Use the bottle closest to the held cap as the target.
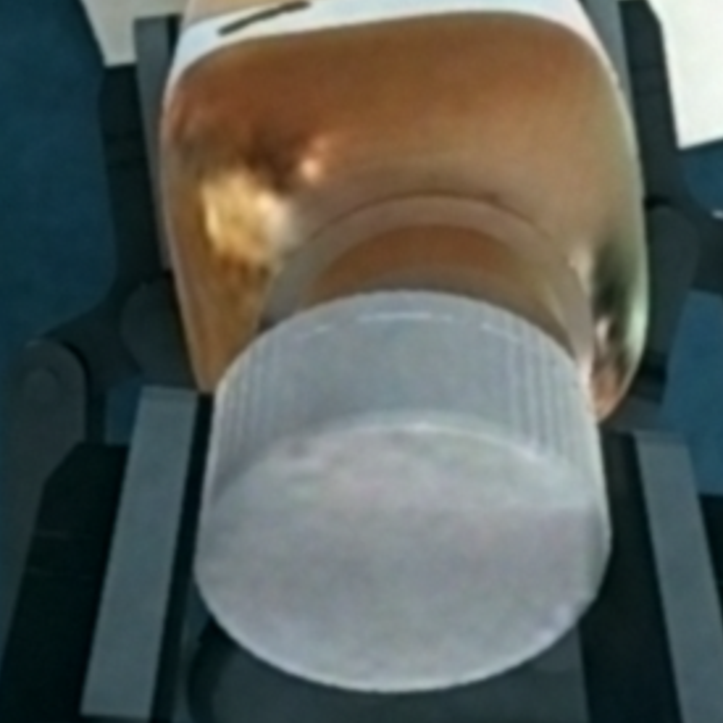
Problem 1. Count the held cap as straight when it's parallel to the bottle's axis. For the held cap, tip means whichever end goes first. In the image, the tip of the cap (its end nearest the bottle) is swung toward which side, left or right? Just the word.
right

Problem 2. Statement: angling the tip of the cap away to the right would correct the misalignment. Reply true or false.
false

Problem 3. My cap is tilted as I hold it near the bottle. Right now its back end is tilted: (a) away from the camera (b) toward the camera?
a

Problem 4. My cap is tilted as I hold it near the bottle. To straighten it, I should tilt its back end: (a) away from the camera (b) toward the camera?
b

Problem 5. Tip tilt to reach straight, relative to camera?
15° away from the camera.

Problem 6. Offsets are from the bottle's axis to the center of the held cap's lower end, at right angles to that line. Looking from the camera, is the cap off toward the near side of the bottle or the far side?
Near side

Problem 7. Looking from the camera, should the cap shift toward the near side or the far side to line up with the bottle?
Far side

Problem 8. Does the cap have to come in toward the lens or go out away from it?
out

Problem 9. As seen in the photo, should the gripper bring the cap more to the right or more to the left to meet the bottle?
It should bring it more to the right.

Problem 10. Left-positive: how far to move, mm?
-3.2 mm

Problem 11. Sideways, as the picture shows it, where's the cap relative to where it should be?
Too far left
